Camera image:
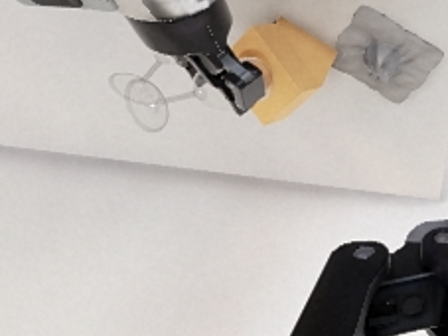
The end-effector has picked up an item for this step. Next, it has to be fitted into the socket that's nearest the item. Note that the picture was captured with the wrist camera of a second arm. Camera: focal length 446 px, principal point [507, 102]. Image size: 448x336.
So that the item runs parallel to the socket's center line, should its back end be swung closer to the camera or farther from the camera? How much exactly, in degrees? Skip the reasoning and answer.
closer, 1 deg
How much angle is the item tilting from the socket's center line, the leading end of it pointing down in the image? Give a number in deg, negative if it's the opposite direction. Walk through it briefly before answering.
Leading end at [256, 78]
50 mm back along its center line: [219, 87]
If it were straight, that would be at [220, 86]
The difference has a component of 0.8 px down in the image
At about 0.92 px/mm, that's 0.8 / 0.92 = 0.9 mm
Its back end leans asin(0.9 / 50) = 1° that way, so its leading end points up in the image
Answer: -1
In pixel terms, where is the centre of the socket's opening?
[254, 70]
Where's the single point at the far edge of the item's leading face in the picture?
[240, 82]
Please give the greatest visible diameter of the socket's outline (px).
45 px
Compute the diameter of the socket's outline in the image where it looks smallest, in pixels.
34 px
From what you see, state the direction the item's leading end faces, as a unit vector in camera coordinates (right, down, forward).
[0.29, -0.24, 0.93]
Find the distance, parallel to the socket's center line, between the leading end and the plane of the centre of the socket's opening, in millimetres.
Unclear at this size: about 0 to 47 mm. A closer look would settle it.
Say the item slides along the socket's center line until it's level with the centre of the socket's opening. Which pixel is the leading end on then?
[267, 76]
